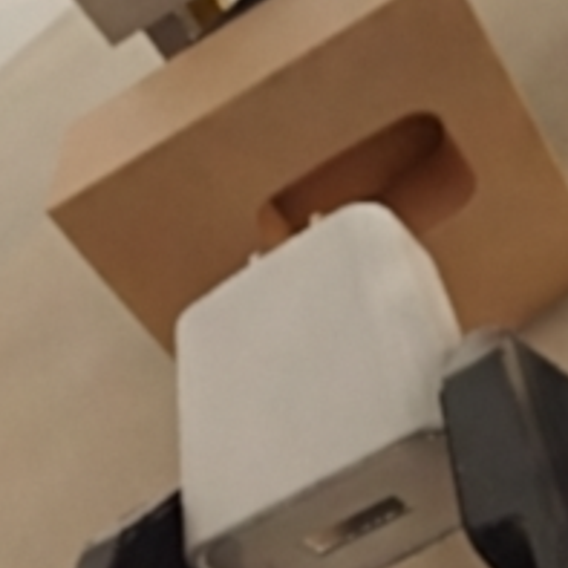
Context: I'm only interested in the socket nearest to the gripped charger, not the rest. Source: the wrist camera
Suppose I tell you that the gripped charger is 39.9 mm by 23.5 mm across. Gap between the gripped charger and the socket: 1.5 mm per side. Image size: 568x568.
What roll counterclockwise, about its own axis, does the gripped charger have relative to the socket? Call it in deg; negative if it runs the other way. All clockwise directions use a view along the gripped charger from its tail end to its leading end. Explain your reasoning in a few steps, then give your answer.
Across its leading end, its midline runs from (260,262) to (326,219)
Matched to the socket, that would run from (258,260) to (328,221)
So it's rolled about 5° counterclockwise
Answer: 5

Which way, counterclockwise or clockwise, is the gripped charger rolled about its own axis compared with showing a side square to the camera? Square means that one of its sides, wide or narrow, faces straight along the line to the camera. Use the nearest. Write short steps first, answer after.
Across its leading end, its midline runs from (260,262) to (326,219)
Square to the camera, that would run from (252,249) to (333,233)
So it's rolled about 27° counterclockwise
Answer: Counterclockwise

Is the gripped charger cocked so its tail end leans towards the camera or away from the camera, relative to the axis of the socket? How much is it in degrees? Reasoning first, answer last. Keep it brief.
If it were straight, the gripped charger would be seen about 32° from end-on
It's seen about 38° from end-on
Its tail end leans 38 - 32 = 6° away from the camera, so its leading end points towards the camera
Answer: Away, 6 degrees

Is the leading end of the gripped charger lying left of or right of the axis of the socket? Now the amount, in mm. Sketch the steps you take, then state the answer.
Leading end at (293,241), socket at (368,203)
Gap along the axis ≈ 23.0 mm
Pushed straight in, it lands at (279,180)
Its miss has a component of 78.4 px left
Scale that way ≈ 5.1 px/mm
Offset = 78.4 / 5.1 = 15.4 mm
Answer: Left, 15.4 mm

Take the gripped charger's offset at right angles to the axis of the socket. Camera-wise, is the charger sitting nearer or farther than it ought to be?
nearer

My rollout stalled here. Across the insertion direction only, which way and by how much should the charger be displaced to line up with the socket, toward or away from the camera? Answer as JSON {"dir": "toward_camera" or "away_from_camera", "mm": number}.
{"dir": "away_from_camera", "mm": 10.8}

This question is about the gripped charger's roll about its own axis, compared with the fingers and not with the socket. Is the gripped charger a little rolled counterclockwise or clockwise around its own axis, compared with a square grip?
Counterclockwise
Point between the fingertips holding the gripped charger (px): (341,418)
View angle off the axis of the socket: 31 degrees
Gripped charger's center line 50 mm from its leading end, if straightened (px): (337,440)
